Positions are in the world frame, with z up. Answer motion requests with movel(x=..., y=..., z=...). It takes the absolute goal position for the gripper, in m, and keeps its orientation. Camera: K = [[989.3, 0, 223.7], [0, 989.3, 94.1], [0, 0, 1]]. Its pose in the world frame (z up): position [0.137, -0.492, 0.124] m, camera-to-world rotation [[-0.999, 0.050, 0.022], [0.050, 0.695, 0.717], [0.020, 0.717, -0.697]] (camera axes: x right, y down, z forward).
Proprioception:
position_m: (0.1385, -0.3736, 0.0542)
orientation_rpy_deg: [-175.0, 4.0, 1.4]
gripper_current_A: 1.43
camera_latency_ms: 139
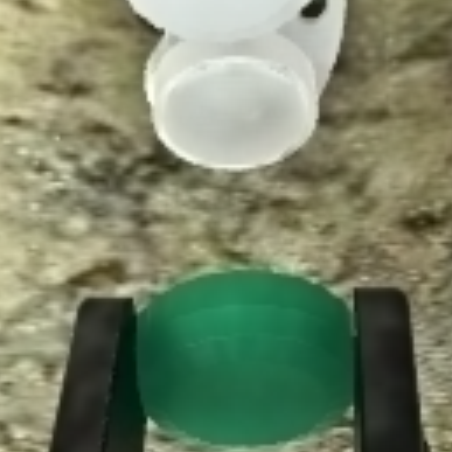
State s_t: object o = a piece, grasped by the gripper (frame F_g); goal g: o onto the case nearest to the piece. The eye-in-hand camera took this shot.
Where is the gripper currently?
(0.1385, -0.3736, 0.0542)
